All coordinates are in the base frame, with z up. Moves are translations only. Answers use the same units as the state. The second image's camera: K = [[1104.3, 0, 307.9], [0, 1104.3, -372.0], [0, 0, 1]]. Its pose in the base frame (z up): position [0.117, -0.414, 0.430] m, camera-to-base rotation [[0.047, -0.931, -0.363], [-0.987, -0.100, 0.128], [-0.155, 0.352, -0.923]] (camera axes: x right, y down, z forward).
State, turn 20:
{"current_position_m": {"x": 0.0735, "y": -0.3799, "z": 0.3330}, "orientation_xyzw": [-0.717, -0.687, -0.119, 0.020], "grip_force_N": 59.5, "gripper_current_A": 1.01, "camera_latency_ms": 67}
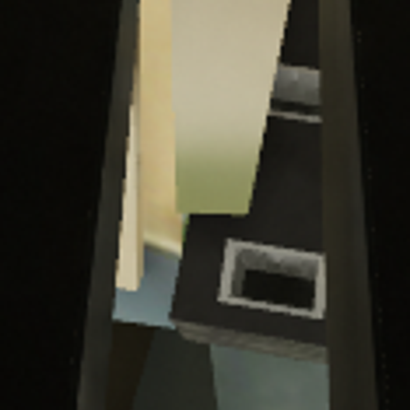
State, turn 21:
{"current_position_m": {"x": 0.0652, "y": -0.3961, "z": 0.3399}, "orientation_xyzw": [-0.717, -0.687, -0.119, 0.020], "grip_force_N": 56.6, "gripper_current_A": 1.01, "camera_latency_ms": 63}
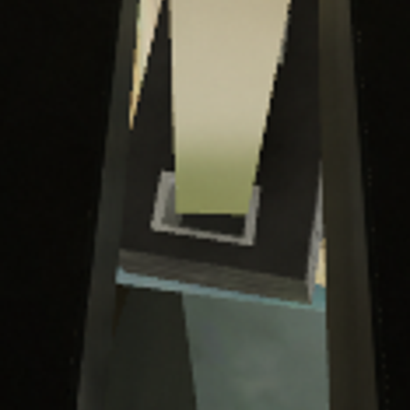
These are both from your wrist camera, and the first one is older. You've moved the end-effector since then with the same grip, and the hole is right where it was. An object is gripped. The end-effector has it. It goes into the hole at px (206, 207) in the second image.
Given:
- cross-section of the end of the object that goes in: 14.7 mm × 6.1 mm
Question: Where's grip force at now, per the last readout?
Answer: 56.6 N
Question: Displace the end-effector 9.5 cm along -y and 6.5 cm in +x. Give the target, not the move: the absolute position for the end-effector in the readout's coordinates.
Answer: {"x": 0.1302, "y": -0.4911, "z": 0.3399}
